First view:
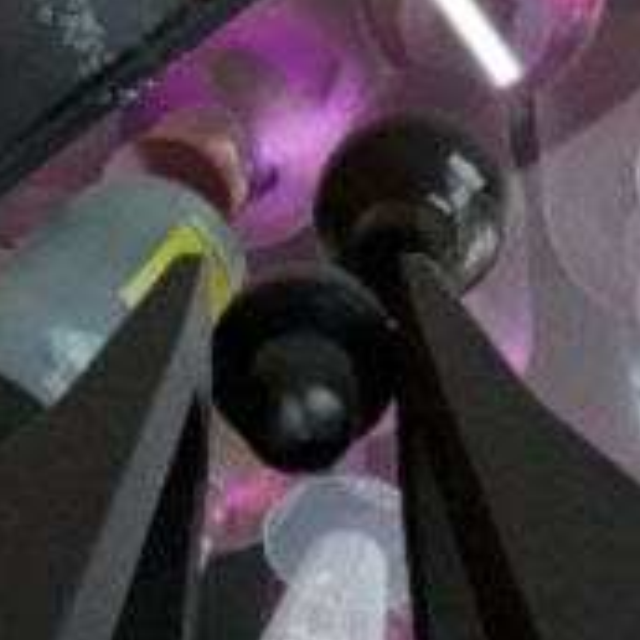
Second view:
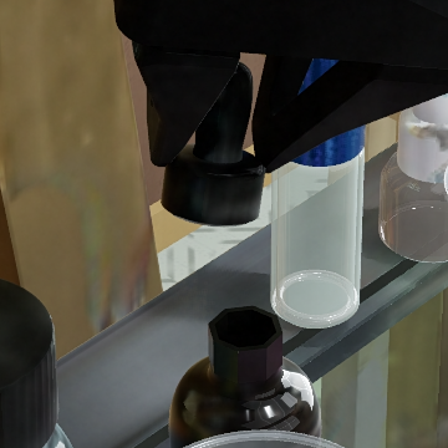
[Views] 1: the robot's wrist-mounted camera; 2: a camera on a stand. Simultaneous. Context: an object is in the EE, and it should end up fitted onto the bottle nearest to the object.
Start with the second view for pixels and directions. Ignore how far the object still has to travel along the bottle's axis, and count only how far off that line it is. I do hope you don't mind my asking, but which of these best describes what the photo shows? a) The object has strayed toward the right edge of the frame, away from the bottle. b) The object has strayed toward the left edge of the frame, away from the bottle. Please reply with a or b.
b
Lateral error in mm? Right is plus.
-8 mm
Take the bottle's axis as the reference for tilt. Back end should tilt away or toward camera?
toward
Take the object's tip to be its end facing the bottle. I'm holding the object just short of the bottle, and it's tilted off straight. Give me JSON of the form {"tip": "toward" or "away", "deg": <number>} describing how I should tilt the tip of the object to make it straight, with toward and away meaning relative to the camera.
{"tip": "away", "deg": 16}
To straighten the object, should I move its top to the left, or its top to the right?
Top to the left
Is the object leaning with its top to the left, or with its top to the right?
Top to the right
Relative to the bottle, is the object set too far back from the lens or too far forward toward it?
Too far back from the lens, 2 mm.
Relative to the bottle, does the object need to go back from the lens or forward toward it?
Forward toward the lens, 2 mm.
